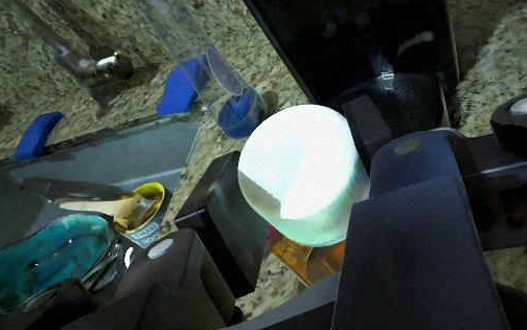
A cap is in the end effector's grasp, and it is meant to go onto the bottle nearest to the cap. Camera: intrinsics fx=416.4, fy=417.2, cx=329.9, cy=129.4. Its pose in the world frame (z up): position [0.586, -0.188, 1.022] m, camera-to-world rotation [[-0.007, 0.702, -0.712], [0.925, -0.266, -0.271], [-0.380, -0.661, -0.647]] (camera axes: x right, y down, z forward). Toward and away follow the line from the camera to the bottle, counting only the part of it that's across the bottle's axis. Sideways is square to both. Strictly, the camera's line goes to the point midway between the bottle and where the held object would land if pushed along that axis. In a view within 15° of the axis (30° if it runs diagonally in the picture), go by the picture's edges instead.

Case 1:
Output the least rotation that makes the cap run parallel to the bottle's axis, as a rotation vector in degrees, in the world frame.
[9, -16, 0]

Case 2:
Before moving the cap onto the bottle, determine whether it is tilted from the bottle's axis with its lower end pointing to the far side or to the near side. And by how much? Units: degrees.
Far side, 18 degrees

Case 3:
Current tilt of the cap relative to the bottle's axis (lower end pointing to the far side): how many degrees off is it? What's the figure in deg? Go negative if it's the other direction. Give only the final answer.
+18

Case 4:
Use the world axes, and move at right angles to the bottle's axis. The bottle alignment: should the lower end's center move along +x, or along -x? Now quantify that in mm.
+x, 3.9 mm

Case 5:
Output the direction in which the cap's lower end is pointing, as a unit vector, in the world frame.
[-0.27, -0.15, -0.95]

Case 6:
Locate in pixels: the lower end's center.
[322, 192]

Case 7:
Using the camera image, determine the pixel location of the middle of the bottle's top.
[308, 226]

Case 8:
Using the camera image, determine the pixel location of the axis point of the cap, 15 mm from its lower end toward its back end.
[308, 171]

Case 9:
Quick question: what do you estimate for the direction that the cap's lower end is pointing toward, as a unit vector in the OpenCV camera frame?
[0.22, 0.48, 0.85]

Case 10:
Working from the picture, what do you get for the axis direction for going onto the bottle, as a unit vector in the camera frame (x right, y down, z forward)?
[0.38, 0.66, 0.65]

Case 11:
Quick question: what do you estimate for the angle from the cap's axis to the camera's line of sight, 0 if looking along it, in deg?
25 degrees

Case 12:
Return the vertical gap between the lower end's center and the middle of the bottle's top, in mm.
9.2 mm

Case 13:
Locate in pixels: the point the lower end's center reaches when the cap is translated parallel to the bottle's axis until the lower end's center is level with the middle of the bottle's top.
[334, 209]
